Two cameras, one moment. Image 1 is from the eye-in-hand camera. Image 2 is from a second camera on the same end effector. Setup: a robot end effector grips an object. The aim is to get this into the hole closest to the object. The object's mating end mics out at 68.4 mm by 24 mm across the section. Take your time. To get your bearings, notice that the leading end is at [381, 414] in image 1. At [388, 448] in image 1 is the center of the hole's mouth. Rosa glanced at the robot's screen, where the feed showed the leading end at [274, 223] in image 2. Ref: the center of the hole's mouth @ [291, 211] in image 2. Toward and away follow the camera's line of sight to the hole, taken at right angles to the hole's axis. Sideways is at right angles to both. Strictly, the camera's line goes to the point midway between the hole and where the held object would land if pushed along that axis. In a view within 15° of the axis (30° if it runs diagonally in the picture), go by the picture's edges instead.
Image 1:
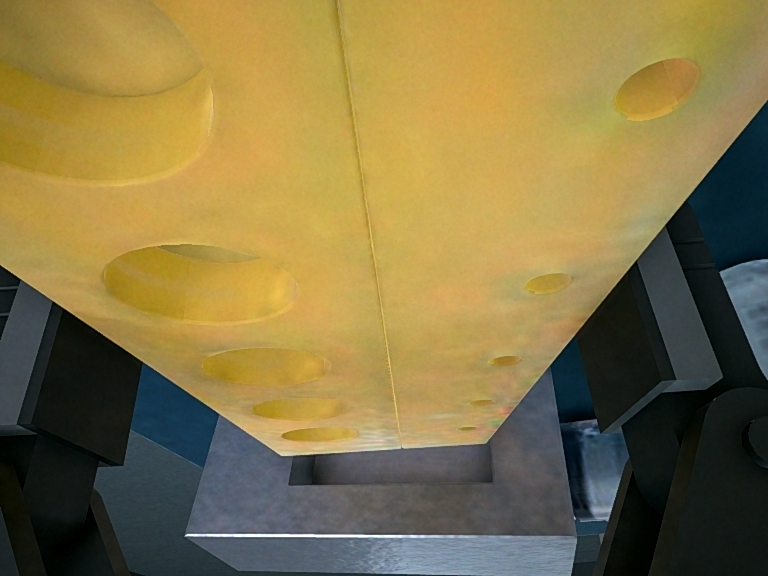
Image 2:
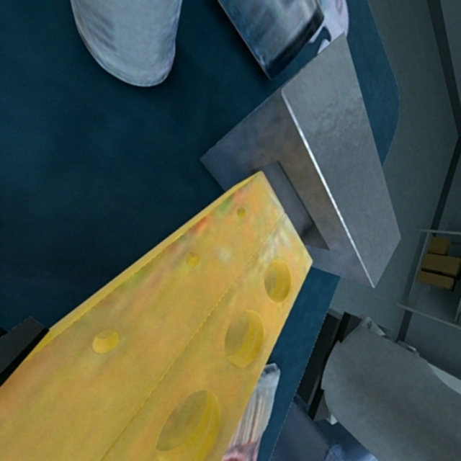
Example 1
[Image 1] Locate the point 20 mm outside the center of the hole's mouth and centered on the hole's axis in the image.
[376, 421]
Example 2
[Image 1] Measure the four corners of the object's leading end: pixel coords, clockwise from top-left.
[283, 386], [476, 373], [485, 444], [281, 456]
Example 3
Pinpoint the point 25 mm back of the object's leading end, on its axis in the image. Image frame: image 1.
[377, 396]
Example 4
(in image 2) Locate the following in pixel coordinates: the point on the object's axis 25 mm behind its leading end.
[255, 247]
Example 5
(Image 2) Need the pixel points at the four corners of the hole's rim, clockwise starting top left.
[249, 170], [278, 160], [330, 250], [298, 243]
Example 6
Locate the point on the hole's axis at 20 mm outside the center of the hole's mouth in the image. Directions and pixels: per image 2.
[272, 235]
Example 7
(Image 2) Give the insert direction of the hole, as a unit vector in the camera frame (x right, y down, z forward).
[0.64, -0.73, 0.25]
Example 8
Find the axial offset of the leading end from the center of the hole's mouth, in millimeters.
10
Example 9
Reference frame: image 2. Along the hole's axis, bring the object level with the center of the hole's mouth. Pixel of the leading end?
[282, 212]
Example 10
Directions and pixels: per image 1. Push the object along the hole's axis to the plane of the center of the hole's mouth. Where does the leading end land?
[387, 427]
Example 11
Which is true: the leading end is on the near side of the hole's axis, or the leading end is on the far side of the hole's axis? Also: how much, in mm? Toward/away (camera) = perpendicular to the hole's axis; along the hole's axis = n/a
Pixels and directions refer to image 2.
7 mm to the far side
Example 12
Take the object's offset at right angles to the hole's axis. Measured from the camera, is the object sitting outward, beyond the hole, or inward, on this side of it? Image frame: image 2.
Outward
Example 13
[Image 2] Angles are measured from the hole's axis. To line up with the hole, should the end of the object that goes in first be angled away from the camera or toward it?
toward
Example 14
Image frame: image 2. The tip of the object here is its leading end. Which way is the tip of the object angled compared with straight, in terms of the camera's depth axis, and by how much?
Away from the camera, 19°
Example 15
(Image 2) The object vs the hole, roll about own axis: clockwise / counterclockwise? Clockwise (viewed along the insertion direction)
Counterclockwise
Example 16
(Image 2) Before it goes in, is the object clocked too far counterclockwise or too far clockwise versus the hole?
counterclockwise
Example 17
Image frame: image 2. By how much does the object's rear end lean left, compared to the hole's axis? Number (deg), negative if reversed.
-1
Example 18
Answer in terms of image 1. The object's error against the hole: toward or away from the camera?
Away
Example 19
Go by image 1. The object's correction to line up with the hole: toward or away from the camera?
Toward
